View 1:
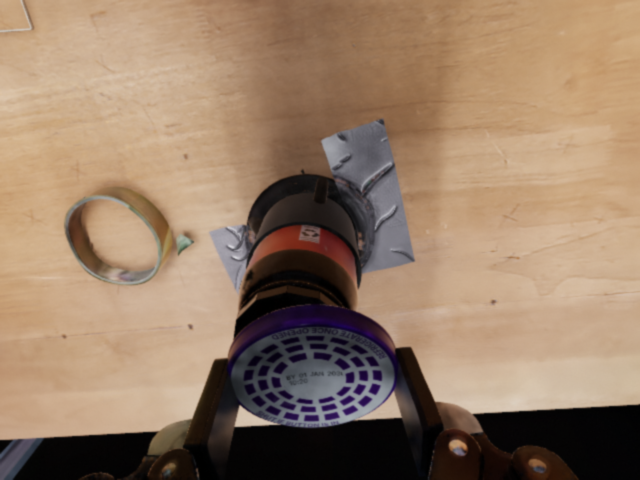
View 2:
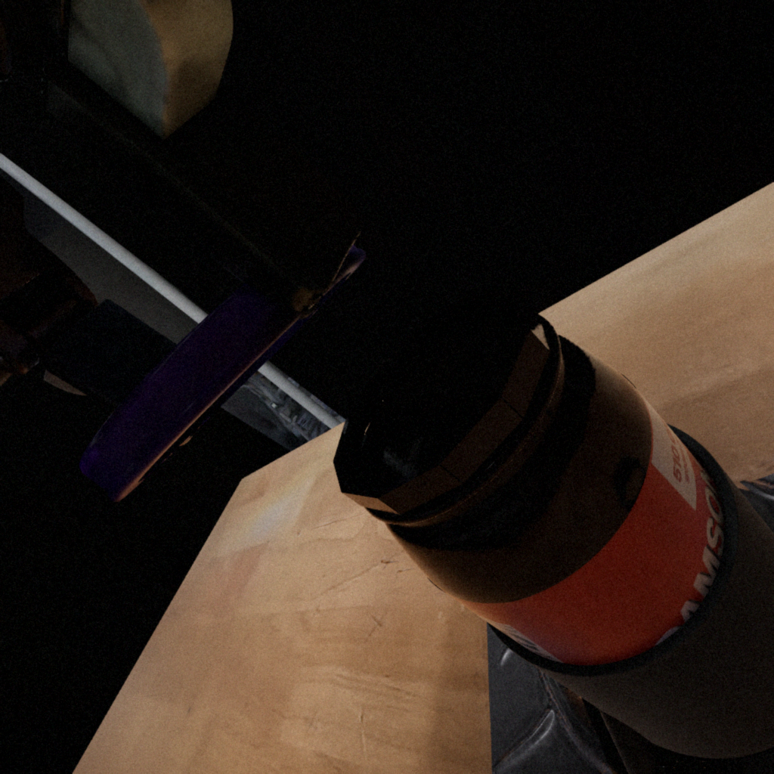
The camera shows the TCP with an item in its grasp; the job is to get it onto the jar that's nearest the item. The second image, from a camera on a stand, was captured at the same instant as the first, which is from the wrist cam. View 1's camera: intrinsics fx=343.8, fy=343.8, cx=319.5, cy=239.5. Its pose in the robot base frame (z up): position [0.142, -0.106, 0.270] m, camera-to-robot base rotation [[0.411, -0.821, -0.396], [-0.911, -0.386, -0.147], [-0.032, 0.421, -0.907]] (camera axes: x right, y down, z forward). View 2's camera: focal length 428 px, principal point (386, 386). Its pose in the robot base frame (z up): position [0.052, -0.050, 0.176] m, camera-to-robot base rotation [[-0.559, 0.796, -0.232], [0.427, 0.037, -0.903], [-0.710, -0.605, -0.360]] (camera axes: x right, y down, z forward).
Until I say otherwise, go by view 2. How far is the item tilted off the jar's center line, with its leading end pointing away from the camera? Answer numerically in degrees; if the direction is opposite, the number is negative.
-8
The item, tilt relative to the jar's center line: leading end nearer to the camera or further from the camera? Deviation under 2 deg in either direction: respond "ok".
nearer
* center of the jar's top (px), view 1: (291, 343)
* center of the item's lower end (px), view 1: (312, 364)
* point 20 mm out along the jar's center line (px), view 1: (287, 373)
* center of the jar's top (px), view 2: (418, 384)
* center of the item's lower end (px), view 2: (252, 371)
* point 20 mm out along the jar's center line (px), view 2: (356, 328)
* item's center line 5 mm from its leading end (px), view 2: (233, 354)
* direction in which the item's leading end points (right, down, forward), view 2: [0.69, 0.69, 0.22]
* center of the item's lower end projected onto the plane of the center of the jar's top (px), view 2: (361, 453)
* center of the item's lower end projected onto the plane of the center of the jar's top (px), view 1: (316, 316)
